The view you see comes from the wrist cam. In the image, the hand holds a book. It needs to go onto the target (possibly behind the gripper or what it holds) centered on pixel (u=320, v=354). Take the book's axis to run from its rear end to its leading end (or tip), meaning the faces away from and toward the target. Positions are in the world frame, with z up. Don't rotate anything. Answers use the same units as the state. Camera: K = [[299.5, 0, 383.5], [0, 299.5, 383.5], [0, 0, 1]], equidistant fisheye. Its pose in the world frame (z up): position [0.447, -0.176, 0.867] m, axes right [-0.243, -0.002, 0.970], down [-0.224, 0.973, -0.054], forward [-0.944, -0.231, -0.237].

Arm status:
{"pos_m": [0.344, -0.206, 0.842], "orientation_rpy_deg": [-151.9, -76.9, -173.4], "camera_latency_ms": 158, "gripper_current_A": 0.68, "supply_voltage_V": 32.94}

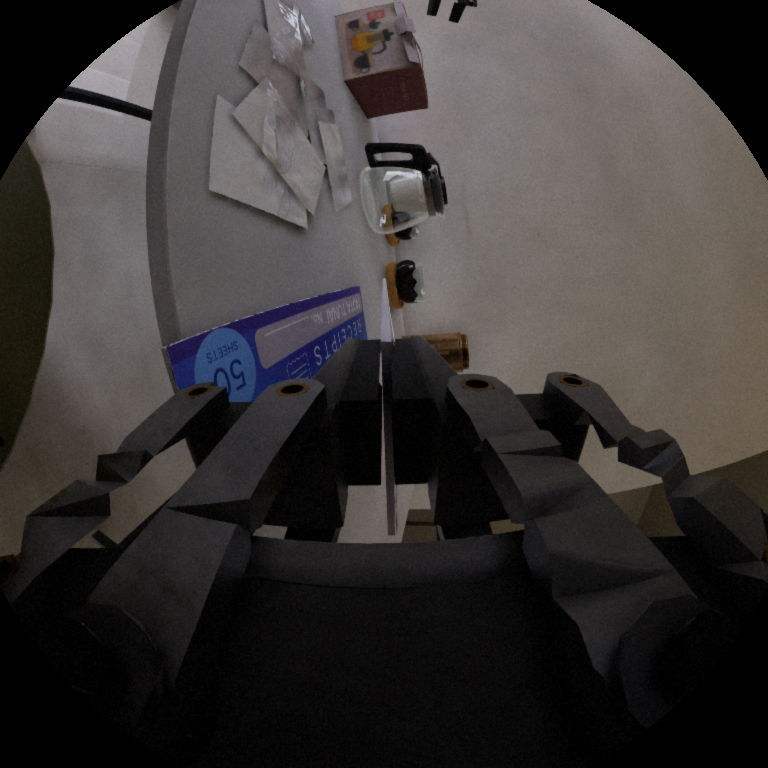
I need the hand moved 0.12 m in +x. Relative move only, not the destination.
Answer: [0.120, 0.000, 0.000]
